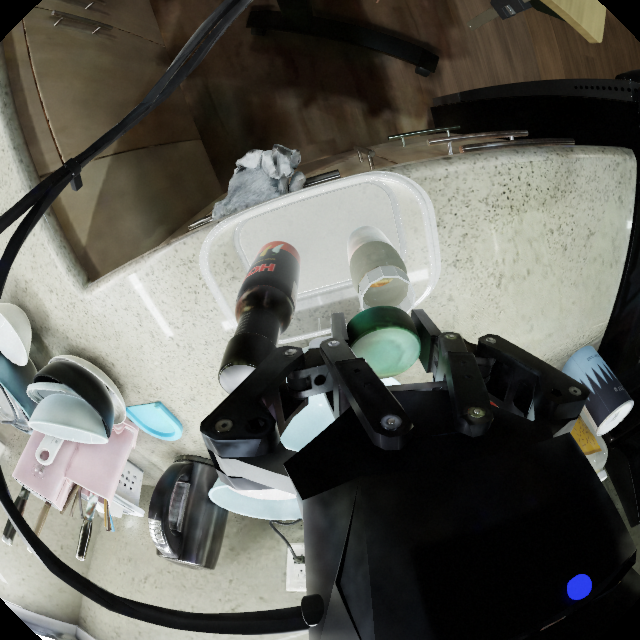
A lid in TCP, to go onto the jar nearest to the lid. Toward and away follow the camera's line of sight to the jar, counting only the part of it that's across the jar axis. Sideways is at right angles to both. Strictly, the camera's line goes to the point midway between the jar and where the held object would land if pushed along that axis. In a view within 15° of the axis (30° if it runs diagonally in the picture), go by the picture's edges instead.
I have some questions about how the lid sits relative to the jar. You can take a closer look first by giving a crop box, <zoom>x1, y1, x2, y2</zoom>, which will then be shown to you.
<zoom>310, 260, 460, 410</zoom>
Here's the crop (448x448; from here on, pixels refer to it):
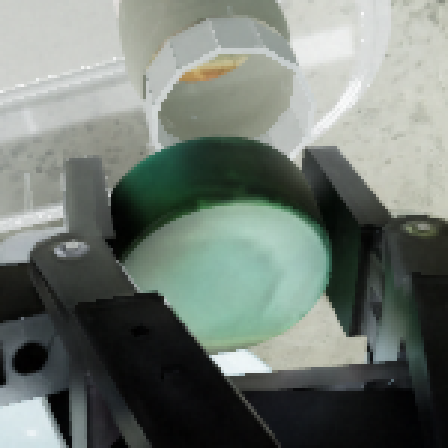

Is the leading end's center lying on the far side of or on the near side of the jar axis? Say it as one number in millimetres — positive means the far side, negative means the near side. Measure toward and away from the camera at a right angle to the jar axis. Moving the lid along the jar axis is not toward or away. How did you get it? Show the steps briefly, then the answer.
Leading end at [205, 221], jar at [234, 121]
Gap along the axis ≈ 27.2 mm
Pushed straight on, it lands at [185, 142]
Its miss has a component of 5.9 px to the far side
Scale that way ≈ 3.81 px/mm
Offset = 5.9 / 3.81 = 1.5 mm
So: +1.5

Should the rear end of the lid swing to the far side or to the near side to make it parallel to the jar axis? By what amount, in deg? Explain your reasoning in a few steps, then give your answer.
If it were straight, the lid would be seen about 40° from end-on
It's seen about 43° from end-on
Its rear end leans 43 - 40 = 3° to the far side, so its leading end points to the near side
So: 3 degrees to the near side

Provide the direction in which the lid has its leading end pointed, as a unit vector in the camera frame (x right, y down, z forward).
[-0.01, -0.63, 0.78]

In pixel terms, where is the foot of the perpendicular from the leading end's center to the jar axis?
[261, 197]

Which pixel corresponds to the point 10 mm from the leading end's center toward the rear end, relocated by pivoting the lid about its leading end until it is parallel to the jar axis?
[214, 255]
